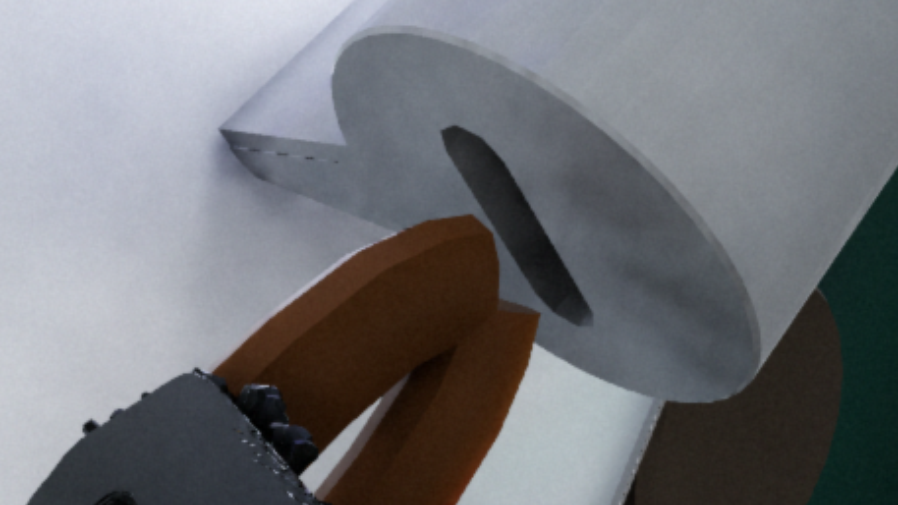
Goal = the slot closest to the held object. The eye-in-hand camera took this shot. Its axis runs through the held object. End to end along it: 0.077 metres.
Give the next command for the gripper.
Move the held object 9.1 mm to the far side. Then slide it straight in.
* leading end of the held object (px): (500, 262)
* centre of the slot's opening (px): (521, 233)
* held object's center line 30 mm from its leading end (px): (329, 459)
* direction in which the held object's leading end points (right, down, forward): [0.64, -0.68, 0.36]
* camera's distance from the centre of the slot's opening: 12.5 cm
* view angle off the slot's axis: 66.7 deg
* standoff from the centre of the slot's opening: 8.4 mm
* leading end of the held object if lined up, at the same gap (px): (481, 280)
